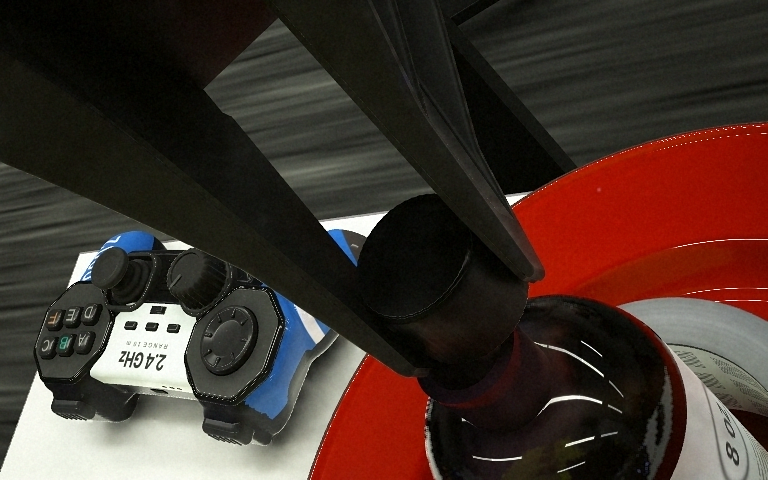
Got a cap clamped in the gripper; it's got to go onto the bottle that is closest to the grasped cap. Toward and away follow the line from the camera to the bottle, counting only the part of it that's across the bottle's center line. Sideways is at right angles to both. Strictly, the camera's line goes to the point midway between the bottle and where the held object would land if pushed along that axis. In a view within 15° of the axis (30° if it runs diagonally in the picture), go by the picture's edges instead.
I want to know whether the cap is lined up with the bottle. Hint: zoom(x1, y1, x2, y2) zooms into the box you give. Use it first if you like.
zoom(300, 70, 650, 420)
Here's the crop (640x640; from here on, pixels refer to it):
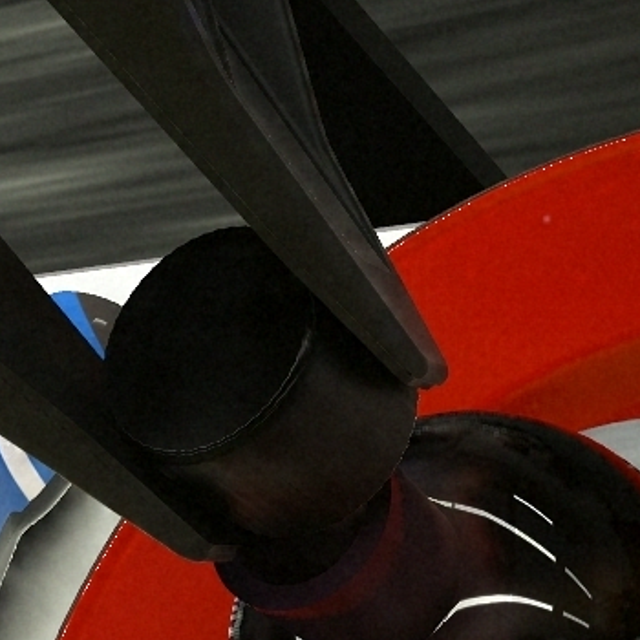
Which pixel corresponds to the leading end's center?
(308, 420)
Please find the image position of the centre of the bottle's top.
(297, 512)
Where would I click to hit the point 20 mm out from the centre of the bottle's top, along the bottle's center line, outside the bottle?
(197, 431)
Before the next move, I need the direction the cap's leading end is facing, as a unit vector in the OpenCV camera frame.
[0.57, 0.42, 0.71]
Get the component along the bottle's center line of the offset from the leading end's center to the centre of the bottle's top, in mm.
3.9
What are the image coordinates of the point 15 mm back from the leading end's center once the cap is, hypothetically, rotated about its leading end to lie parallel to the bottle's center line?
(235, 356)
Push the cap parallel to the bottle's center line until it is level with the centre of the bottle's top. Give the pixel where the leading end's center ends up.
(326, 435)
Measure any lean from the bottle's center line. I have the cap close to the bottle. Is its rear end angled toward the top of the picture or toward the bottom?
Bottom
